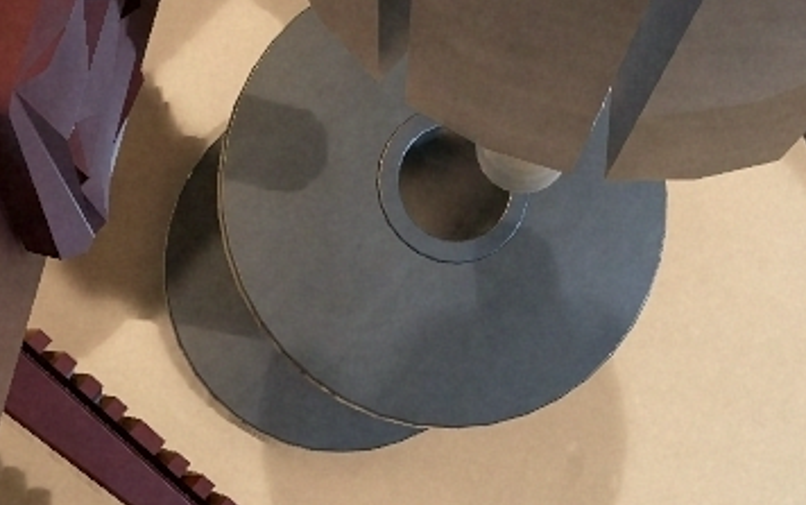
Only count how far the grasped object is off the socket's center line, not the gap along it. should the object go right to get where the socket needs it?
no
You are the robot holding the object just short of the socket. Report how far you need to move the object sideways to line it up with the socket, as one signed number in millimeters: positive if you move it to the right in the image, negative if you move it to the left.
-1.5 mm
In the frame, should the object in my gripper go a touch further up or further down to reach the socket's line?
up
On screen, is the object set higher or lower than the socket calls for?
lower
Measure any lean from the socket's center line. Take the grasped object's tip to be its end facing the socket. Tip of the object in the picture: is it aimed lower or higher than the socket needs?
lower
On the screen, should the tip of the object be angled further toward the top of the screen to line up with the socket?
Yes
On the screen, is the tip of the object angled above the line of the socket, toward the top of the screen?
No
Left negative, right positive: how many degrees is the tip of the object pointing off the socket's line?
13°
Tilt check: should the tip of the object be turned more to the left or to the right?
left
